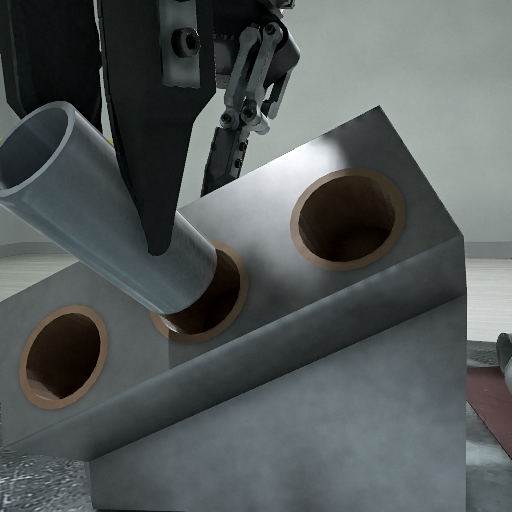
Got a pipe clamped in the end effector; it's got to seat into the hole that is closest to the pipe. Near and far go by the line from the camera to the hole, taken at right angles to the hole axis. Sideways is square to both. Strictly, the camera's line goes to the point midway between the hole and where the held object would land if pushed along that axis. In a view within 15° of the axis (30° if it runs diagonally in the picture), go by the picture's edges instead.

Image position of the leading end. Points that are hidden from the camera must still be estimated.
(178,273)
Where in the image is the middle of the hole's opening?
(197,289)
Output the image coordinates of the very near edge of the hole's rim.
(228,315)
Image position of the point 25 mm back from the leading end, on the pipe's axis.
(118,223)
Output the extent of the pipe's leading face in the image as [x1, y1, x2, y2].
[141, 235, 217, 314]
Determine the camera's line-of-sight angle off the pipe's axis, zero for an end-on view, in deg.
48
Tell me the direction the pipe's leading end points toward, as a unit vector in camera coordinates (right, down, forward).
[0.46, 0.50, 0.73]
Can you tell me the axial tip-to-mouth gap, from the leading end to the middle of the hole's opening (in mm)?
12.3
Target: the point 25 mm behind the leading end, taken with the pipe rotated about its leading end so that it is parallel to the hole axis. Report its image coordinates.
(127,232)
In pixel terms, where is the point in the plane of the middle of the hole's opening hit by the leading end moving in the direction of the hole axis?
(198,289)
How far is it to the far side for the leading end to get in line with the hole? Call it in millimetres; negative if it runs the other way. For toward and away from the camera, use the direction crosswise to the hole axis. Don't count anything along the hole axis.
0.4
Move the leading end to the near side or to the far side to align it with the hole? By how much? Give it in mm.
0.4 mm to the far side
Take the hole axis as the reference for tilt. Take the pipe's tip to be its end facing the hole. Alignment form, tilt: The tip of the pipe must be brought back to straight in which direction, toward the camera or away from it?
The tip must be brought back 10° away from the camera.
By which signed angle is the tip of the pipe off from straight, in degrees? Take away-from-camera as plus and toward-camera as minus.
-10°
